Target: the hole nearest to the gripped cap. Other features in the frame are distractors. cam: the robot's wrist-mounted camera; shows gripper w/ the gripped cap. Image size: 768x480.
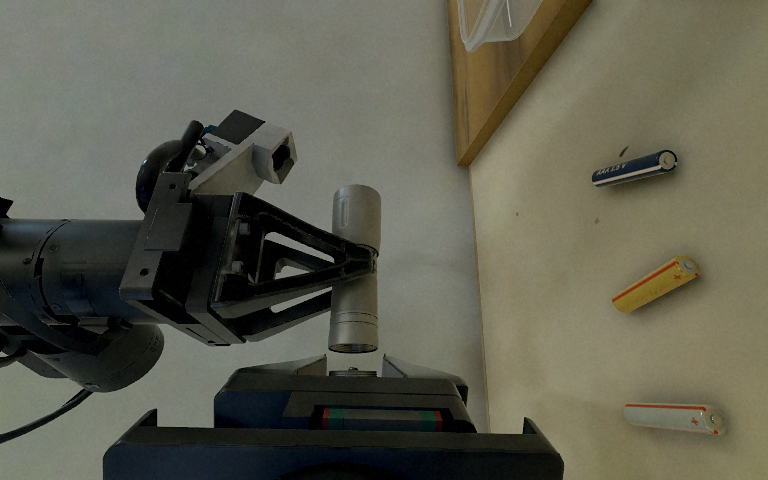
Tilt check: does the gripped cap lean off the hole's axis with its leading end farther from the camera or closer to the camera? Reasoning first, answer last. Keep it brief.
If it were straight, the gripped cap would be seen about 81° from end-on
It's seen about 88° from end-on
Its tail end leans 88 - 81 = 7° farther from the camera, so its leading end points closer to the camera
Answer: Closer
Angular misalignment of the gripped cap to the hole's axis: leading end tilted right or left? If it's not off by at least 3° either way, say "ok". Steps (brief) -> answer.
Leading end at (353, 366)
10 mm back along its center line: (352, 389)
If it were straight, that would be at (352, 388)
The difference has a component of 0.2 px left
At about 2.09 px/mm, that's 0.2 / 2.09 = 0.1 mm
Its tail end leans asin(0.1 / 10) = 1° that way, so its leading end points right
Answer: ok
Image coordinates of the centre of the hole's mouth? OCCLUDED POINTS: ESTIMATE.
(353, 348)
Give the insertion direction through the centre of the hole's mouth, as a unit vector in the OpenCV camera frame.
[-0.01, -0.87, 0.49]
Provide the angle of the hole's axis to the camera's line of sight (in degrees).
79°
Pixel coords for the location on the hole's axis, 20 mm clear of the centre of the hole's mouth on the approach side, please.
(352, 390)
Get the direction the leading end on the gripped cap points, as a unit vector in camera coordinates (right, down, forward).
[0.00, -0.93, 0.38]
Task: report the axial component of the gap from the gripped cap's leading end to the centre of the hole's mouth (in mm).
10.0 mm
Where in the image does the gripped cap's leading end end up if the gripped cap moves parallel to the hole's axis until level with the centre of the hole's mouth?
(353, 346)
